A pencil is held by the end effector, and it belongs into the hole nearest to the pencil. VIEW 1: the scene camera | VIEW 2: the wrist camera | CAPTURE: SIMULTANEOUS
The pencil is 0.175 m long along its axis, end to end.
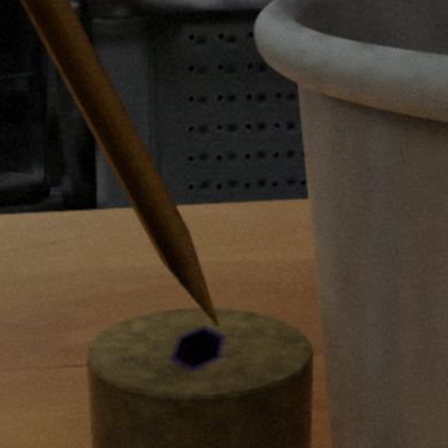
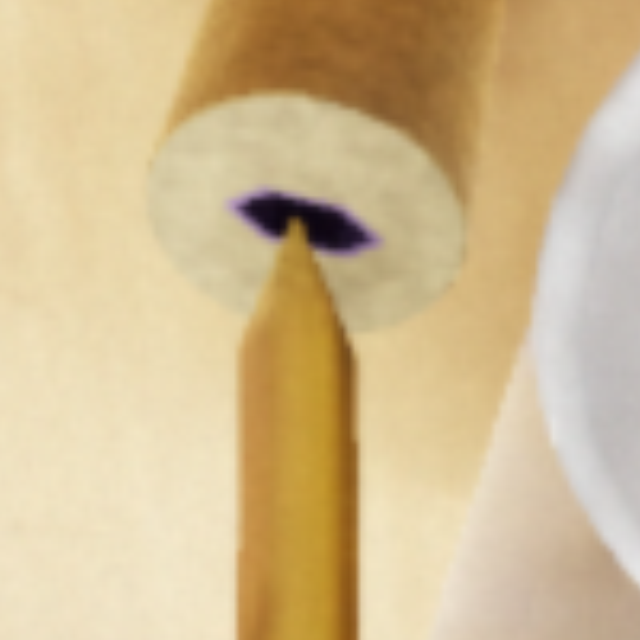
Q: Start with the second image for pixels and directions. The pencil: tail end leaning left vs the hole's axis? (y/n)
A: no
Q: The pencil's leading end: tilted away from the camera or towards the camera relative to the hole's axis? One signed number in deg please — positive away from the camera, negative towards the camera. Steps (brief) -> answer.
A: If it were straight, the pencil would be seen about 41° from end-on
It's seen about 64° from end-on
Its tail end leans 64 - 41 = 23° away from the camera, so its leading end points towards the camera
Answer: -23
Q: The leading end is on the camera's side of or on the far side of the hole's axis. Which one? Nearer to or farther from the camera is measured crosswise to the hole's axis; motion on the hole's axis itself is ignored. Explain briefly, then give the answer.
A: The second image: leading end at (295, 221), hole at (304, 222)
The first image: leading end at (218, 325), hole at (198, 347)
Let g be the gap along the axis, d the offset away from the second image's camera, and s the offset to the right in the second image
s ≈ -0.9 mm
In the second image it looks 0.1 mm out along the axis: 0.66 g + 0.75 d = 0.1
In the first image it looks 3.4 mm out along the axis: 0.92 g + 0.06 d - 0.39 s = 3.4
Solving: g = 3.5 mm, d = -3.0 mm
Answer: camera's side
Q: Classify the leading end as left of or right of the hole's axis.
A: left
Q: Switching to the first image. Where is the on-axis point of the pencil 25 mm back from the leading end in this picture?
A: (147, 193)
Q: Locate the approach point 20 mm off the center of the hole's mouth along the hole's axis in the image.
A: (196, 224)
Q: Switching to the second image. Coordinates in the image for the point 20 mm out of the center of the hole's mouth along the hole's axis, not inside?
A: (272, 345)
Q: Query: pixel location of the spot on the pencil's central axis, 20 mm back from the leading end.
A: (298, 393)
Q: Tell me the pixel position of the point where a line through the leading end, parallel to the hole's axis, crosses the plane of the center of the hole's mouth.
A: (301, 201)
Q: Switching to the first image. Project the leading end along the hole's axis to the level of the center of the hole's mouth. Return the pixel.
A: (218, 346)
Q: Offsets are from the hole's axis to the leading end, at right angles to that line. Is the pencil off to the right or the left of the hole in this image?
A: The right
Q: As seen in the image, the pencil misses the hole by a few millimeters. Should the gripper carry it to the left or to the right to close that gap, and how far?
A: To the left, 3.0 mm
